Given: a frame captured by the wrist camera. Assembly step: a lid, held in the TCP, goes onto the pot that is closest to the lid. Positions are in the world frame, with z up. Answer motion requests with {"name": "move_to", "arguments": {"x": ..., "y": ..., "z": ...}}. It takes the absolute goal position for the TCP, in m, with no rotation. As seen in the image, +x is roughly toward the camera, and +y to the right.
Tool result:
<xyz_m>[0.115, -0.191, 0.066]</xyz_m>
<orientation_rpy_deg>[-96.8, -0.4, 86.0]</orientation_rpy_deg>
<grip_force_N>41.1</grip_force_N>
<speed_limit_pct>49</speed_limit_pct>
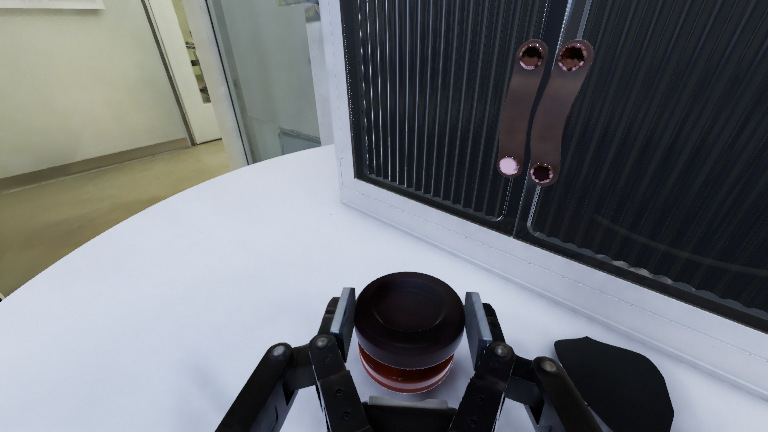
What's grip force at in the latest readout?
41.1 N
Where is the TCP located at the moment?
[0.115, -0.191, 0.066]
